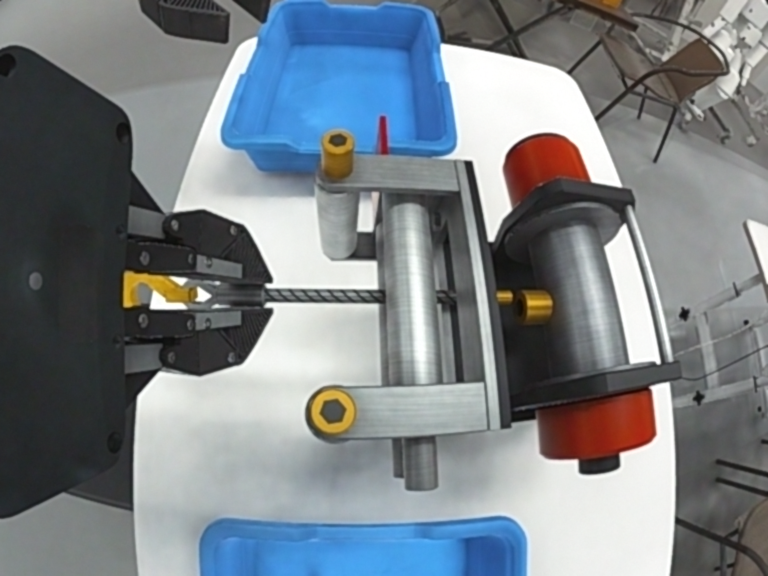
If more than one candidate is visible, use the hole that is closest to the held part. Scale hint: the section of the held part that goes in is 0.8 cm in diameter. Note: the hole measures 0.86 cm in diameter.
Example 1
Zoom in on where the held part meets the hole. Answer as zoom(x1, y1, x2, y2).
zoom(450, 240, 550, 340)
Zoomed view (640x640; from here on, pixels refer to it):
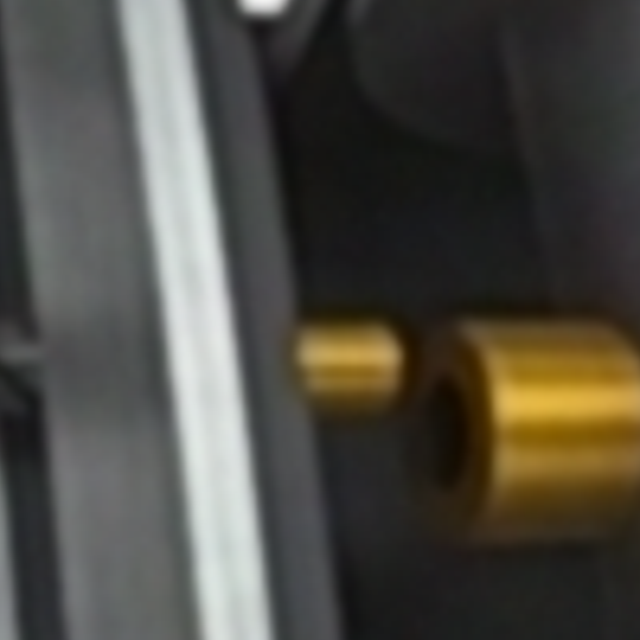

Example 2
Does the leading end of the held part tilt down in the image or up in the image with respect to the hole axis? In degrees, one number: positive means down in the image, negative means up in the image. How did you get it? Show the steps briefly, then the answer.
Leading end at (386, 368)
10 mm back along its center line: (288, 368)
If it were straight, that would be at (288, 368)
The difference has a component of 0.8 px up in the image
At about 10.99 px/mm, that's 0.8 / 10.99 = 0.1 mm
Its back end leans asin(0.1 / 10) = 1° that way, so its leading end points down in the image
=> +1

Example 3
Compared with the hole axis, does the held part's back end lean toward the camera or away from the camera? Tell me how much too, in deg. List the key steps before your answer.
Leading end at (386, 368)
10 mm back along its center line: (288, 368)
If it were straight, that would be at (288, 368)
The difference has a component of 0.2 px toward the camera
At about 4.19 px/mm, that's 0.2 / 4.19 = 0.0 mm
Its back end leans asin(0.0 / 10) = 0° that way
=> 0°

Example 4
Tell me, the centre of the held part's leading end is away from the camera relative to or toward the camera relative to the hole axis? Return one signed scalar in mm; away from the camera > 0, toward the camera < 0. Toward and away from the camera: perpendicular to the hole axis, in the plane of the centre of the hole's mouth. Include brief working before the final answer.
Leading end at (386, 368), hole at (447, 433)
Gap along the axis ≈ 4.2 mm
Pushed straight in, it lands at (426, 368)
Its miss has a component of 20.1 px away from the camera
Scale that way ≈ 4.71 px/mm
Offset = 20.1 / 4.71 = 4.3 mm
=> +4.3

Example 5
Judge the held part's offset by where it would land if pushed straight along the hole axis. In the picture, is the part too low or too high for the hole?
It's too high in the picture.

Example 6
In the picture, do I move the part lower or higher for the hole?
Move it lower in the picture.
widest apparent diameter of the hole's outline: 102 px
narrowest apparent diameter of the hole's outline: 45 px
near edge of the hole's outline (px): (470, 433)
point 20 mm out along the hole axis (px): (247, 435)
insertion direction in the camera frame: [1.00, 0.00, 0.10]
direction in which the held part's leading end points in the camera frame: [0.99, 0.01, 0.10]
